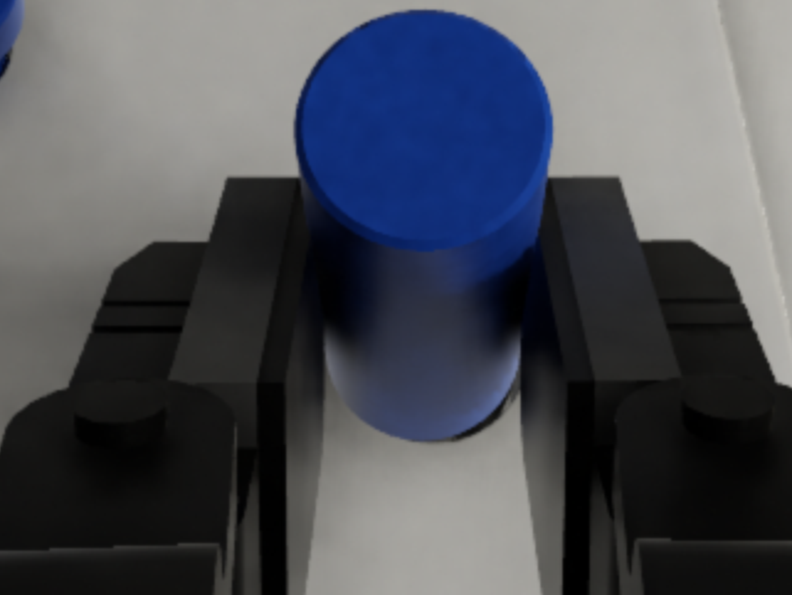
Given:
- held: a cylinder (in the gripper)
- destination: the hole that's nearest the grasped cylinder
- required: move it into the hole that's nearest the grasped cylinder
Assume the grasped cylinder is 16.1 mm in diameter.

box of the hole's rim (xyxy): [334, 246, 528, 442]
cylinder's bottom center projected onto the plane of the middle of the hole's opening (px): [409, 367]
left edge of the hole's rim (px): [333, 339]
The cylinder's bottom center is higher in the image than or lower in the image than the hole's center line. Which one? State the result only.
lower
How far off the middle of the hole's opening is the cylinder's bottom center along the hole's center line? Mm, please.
Hard to tell from nearly end-on: roughly 0 to 13 mm. A side view would settle it.
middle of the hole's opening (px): [432, 343]
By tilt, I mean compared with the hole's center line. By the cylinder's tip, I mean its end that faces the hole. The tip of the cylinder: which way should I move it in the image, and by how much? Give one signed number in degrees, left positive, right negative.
7°
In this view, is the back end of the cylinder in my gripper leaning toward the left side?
Yes
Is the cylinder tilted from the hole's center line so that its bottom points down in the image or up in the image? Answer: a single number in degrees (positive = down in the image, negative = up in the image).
5
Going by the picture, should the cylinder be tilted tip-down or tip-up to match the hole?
tip-up
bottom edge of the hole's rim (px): [430, 443]
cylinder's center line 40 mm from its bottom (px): [423, 176]
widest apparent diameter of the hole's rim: 196 px
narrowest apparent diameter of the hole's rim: 192 px
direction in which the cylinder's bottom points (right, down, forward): [-0.04, 0.44, 0.90]
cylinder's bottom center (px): [423, 345]
